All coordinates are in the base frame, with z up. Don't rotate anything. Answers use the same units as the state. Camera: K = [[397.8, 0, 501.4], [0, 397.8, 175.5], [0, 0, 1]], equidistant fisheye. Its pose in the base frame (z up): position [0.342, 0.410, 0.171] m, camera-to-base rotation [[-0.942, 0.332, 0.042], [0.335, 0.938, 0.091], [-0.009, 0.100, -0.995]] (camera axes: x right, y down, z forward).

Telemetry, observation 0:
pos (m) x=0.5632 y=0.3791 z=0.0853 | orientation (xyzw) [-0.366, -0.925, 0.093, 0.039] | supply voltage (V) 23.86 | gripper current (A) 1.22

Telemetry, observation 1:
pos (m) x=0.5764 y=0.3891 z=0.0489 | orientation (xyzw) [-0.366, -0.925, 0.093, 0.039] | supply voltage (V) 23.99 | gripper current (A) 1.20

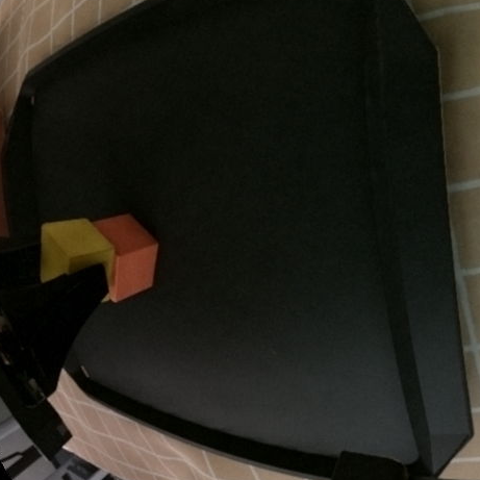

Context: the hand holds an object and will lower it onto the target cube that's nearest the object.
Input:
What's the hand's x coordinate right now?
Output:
0.5764 m
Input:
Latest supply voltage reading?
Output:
23.99 V
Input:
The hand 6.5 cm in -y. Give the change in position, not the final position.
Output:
x=0.0000 y=-0.0650 z=0.0000
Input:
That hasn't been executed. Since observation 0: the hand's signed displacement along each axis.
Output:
x=0.0132 y=0.0100 z=-0.0364
